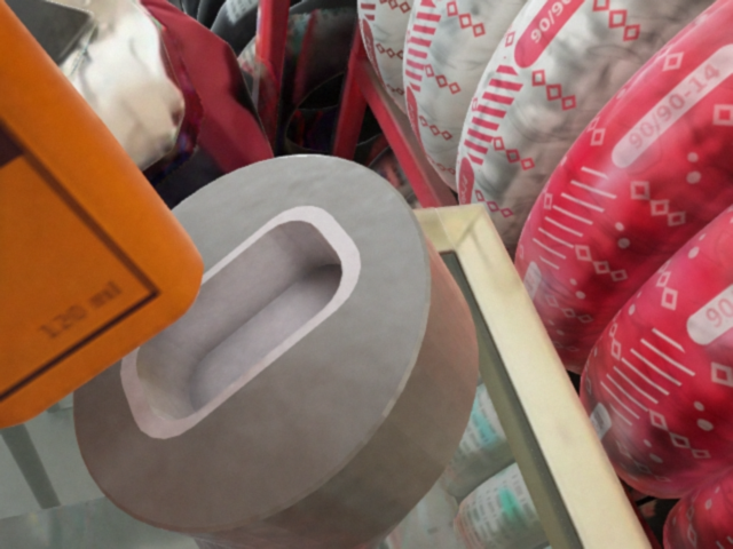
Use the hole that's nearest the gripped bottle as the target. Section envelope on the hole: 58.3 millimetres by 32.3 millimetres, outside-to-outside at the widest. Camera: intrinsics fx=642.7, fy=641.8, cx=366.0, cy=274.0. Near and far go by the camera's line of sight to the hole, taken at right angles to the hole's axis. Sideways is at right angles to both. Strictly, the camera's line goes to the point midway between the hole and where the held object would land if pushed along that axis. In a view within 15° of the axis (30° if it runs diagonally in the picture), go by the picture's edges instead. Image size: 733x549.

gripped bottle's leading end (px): [94, 331]
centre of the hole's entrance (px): [235, 315]
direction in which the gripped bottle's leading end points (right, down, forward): [0.33, 0.63, 0.70]
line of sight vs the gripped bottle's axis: 55°
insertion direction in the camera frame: [0.40, 0.49, 0.78]
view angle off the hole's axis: 45°
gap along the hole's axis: 23 mm
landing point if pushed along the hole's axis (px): [161, 370]

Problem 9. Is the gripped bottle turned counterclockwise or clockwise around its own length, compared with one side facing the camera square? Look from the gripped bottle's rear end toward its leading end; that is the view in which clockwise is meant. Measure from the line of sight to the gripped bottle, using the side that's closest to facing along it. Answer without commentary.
clockwise

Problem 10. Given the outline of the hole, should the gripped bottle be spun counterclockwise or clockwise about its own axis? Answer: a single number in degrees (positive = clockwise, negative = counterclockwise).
1

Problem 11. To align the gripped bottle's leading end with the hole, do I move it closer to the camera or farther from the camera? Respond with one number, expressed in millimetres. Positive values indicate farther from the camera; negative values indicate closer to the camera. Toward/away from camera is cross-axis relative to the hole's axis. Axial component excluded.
-9

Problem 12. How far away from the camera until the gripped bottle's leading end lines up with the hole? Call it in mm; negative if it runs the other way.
-9

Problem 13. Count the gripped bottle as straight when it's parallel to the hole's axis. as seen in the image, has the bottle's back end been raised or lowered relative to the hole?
it's been raised.

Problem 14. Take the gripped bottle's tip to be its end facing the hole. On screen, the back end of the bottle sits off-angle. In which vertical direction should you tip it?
Down
